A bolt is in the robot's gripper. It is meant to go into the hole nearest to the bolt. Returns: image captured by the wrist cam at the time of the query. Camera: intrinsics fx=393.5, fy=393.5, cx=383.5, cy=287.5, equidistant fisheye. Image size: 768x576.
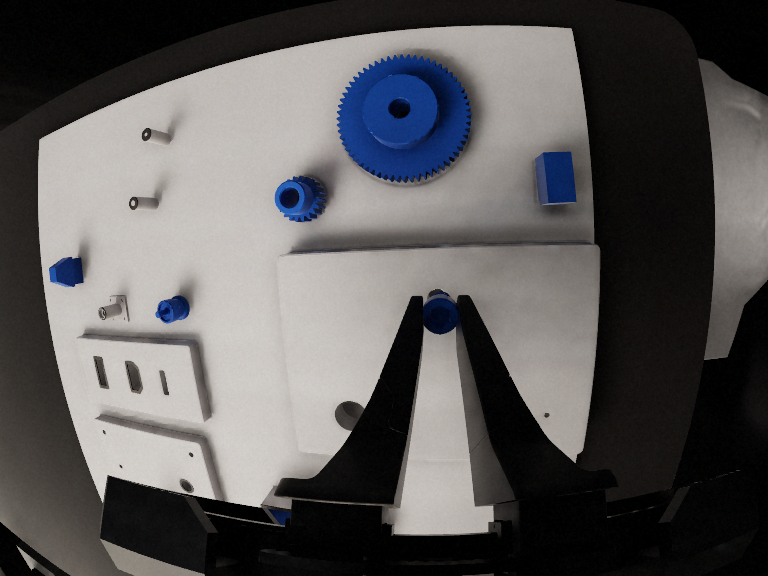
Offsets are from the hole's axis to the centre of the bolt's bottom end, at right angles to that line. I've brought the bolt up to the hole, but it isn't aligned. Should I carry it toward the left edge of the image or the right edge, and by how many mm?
The left edge, 2.0 mm
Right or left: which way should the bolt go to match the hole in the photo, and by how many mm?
Left, 2.0 mm
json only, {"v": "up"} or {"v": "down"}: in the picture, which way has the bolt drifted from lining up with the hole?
{"v": "up"}
